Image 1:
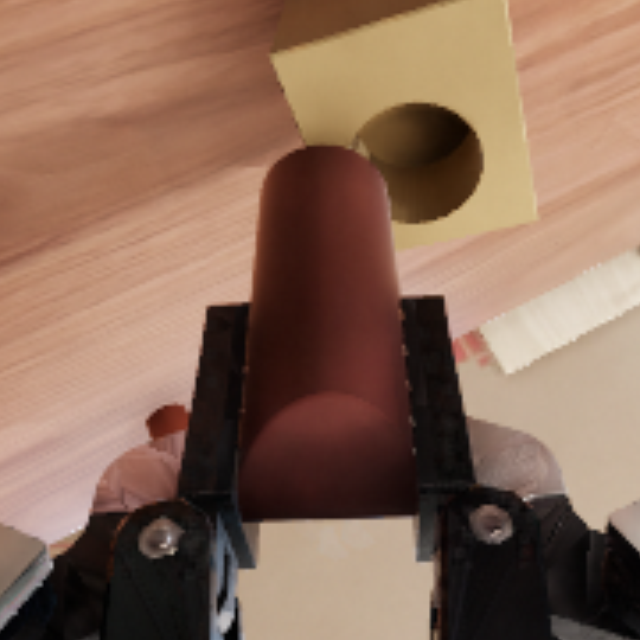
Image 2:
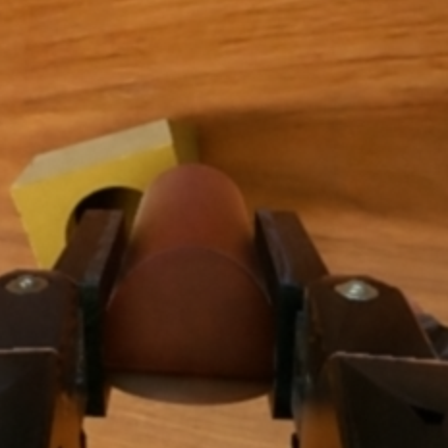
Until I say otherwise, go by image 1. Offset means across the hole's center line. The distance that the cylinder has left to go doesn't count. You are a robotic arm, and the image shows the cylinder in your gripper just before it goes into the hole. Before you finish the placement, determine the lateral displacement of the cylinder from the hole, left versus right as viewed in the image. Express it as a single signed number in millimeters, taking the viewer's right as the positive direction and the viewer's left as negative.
-18.4 mm

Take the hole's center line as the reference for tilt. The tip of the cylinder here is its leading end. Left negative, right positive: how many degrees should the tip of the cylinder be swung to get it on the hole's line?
5°

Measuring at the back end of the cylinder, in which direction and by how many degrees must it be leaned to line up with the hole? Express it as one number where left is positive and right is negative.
+5°

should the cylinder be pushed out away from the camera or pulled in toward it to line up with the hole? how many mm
pulled in toward the camera, 7.9 mm

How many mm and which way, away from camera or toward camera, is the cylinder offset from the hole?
7.9 mm away from the camera.
